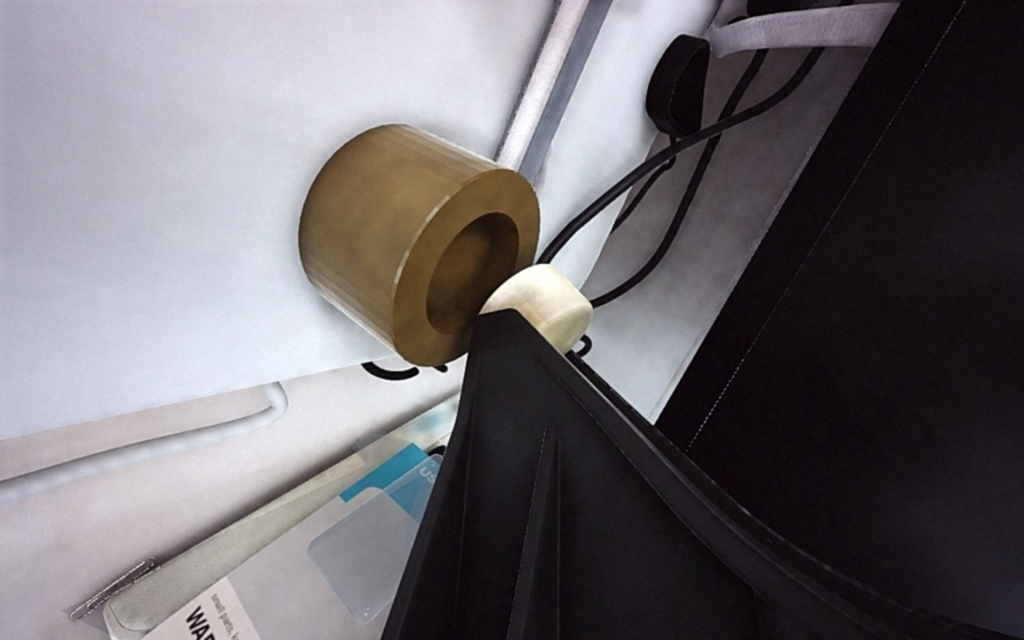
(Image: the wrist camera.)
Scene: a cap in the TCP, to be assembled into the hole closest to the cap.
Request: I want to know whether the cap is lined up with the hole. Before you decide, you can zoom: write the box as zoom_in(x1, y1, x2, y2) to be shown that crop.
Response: zoom_in(350, 150, 620, 420)
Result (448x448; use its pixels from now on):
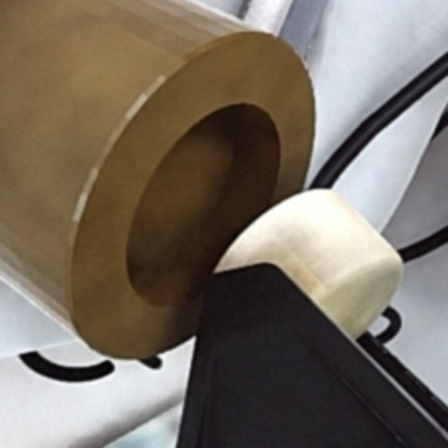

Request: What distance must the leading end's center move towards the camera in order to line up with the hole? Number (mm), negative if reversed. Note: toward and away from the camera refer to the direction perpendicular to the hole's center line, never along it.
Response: 18

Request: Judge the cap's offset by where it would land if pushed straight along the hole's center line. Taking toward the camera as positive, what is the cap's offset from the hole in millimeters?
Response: -18 mm

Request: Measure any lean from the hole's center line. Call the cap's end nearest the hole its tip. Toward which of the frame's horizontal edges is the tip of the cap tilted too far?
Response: Toward the top edge

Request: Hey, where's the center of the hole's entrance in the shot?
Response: (209, 210)

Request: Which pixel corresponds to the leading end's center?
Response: (277, 254)

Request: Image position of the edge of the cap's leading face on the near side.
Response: (241, 232)

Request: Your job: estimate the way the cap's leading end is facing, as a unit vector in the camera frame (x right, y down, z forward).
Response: [-0.59, -0.69, 0.41]

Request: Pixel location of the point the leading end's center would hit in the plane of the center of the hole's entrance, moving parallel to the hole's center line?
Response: (253, 240)

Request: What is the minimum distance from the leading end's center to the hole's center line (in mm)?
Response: 18 mm
